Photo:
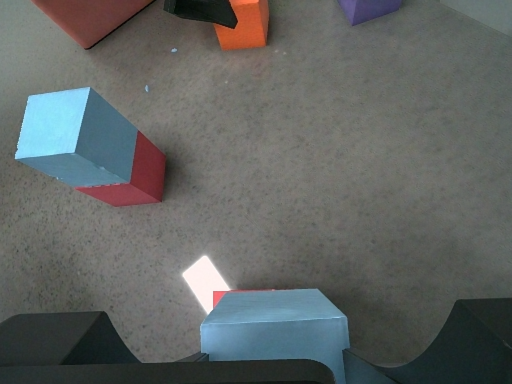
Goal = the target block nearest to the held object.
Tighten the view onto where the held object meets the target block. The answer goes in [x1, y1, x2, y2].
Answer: [160, 124, 420, 384]
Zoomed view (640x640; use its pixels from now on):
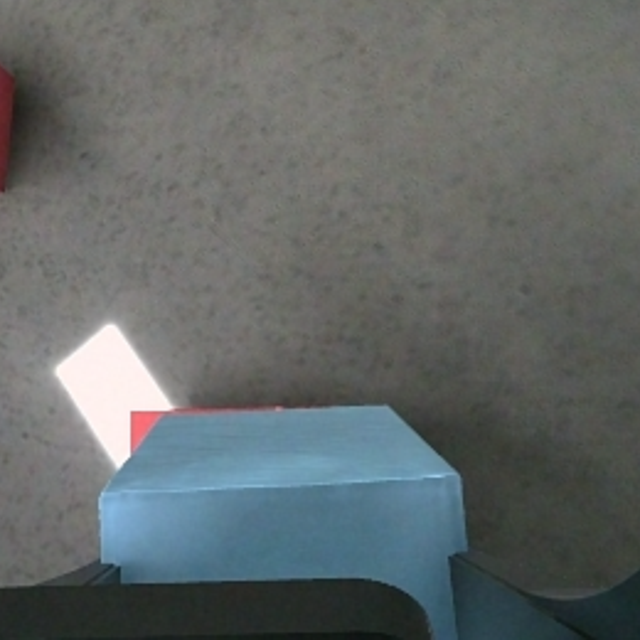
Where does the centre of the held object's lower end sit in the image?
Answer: (278, 530)
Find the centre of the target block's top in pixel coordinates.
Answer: (228, 521)
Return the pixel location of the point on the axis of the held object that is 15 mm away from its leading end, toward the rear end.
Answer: (280, 555)
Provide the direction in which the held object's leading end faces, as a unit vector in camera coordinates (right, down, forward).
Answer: [0.03, 0.16, 0.99]
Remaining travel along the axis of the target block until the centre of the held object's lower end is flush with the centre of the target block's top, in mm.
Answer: Hard to tell from nearly end-on: probably 0 to 22 mm. A look from the side would help.
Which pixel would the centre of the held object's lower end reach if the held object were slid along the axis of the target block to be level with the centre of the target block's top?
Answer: (284, 521)
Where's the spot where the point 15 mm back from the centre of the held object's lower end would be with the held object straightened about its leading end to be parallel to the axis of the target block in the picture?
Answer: (271, 541)
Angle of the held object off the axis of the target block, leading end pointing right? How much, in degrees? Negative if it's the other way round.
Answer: -9
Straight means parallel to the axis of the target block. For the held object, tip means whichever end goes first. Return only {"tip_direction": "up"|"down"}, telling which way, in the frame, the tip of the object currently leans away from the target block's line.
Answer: {"tip_direction": "up"}
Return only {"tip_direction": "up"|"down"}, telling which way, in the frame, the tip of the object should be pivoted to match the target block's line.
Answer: {"tip_direction": "down"}
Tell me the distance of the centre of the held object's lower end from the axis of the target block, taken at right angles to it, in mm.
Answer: 16.0
